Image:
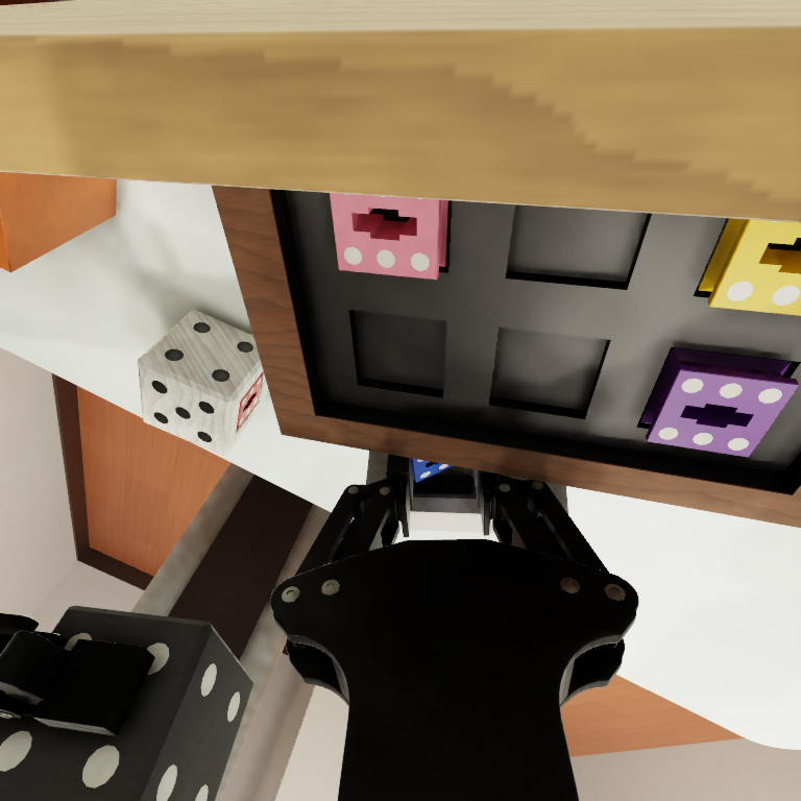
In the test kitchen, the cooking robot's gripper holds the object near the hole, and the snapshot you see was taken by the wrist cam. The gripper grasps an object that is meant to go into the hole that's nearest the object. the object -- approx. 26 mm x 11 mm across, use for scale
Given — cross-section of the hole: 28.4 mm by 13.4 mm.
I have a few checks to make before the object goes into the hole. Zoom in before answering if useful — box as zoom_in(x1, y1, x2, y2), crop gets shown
zoom_in(390, 390, 510, 510)
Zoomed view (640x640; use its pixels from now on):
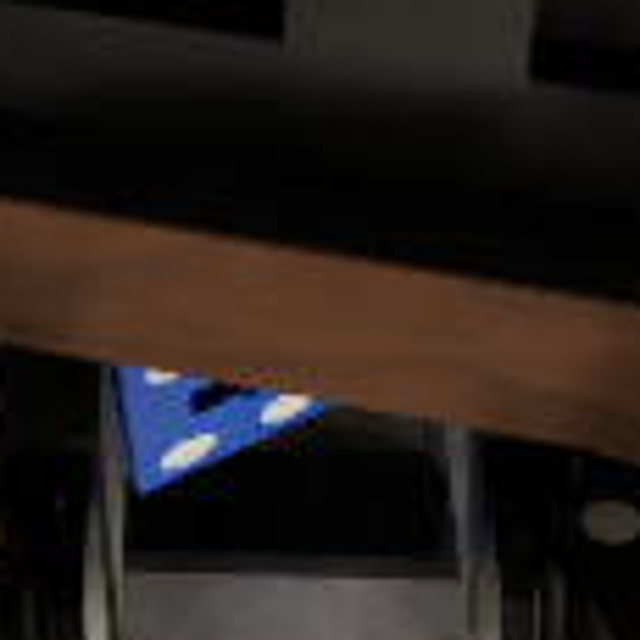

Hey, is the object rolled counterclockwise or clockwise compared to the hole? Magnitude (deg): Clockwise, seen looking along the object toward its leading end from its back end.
counterclockwise, 29°

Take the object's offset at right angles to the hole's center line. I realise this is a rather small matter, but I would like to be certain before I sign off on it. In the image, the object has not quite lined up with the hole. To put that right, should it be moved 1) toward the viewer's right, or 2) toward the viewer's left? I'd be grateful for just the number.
2

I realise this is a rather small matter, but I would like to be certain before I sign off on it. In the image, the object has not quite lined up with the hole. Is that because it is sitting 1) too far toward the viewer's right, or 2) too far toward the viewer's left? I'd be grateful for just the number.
1

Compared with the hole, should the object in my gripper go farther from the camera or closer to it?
It should go closer to the camera.

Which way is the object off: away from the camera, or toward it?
away

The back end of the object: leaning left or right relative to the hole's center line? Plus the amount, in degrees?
right, 4°

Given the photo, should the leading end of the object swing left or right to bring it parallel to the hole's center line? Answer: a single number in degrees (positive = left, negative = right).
-4
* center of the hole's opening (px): [262, 468]
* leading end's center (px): [258, 372]
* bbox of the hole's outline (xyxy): [82, 384, 448, 557]
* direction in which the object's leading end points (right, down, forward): [0.09, 0.50, 0.86]
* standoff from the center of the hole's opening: 3 mm
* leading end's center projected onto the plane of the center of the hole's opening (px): [262, 387]
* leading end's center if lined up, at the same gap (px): [258, 454]
